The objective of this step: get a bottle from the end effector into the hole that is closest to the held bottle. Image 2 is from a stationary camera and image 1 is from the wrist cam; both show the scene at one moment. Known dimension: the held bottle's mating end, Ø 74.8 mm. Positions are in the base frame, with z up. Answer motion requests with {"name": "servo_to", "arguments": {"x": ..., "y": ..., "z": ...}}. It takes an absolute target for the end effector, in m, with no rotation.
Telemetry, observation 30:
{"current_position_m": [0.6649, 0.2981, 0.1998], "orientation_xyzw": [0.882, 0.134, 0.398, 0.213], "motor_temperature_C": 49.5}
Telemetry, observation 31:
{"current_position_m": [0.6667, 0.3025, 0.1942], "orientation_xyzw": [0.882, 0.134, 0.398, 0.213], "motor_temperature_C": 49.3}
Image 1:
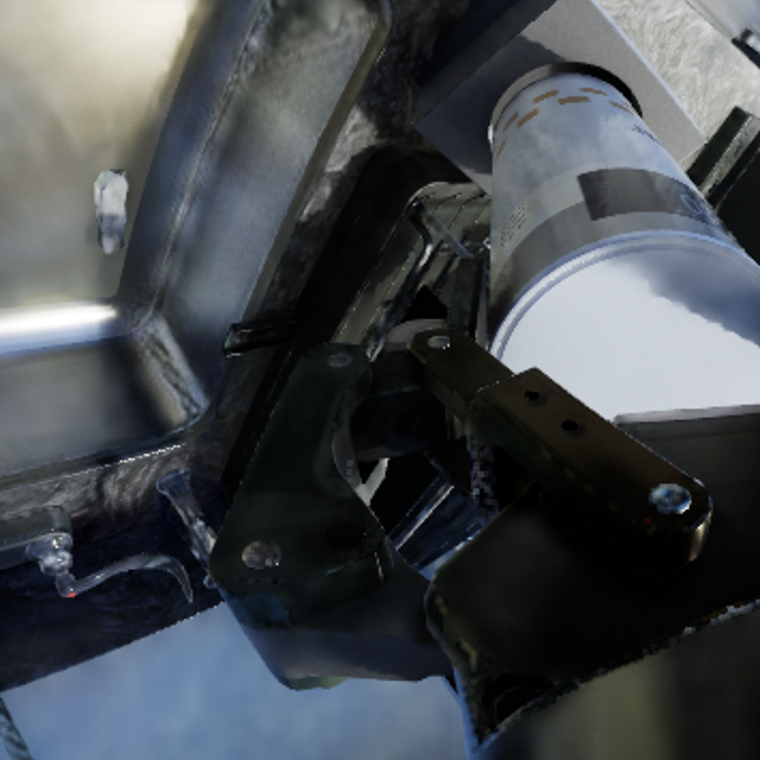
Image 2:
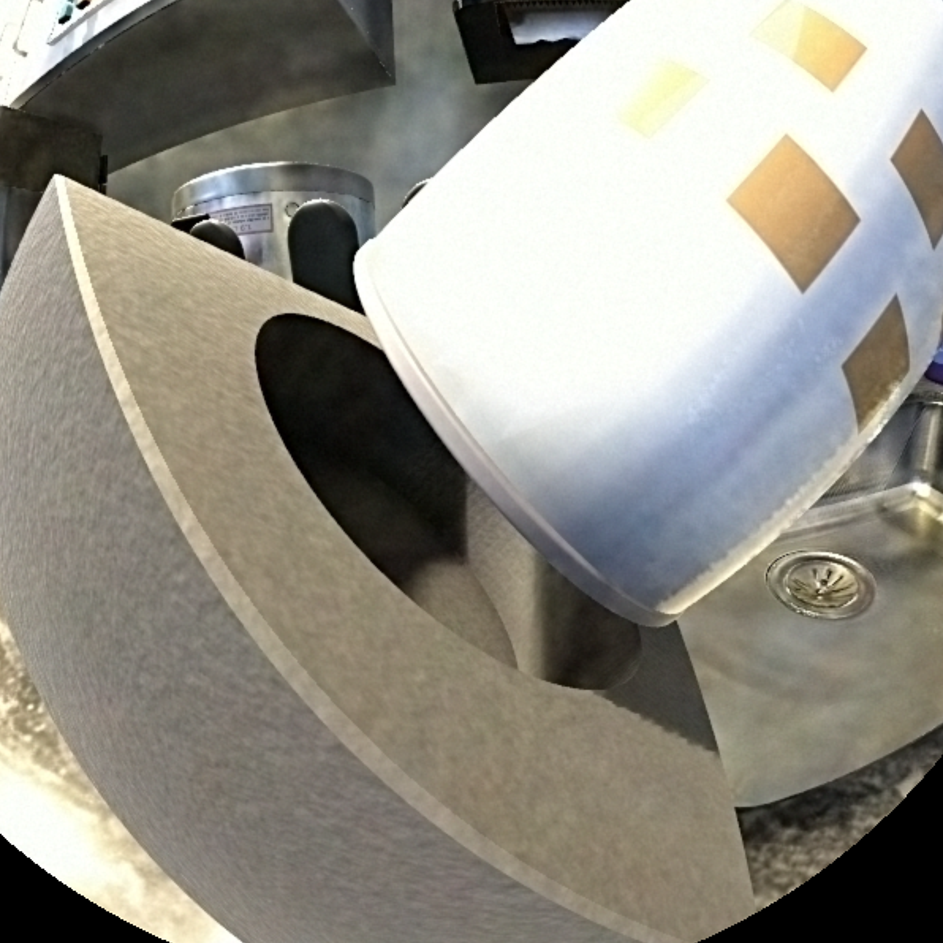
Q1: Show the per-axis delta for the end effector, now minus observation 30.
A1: [0.0018, 0.0044, -0.0056]
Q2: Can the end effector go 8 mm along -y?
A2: {"name": "servo_to", "arguments": {"x": 0.6667, "y": 0.2945, "z": 0.1942}}
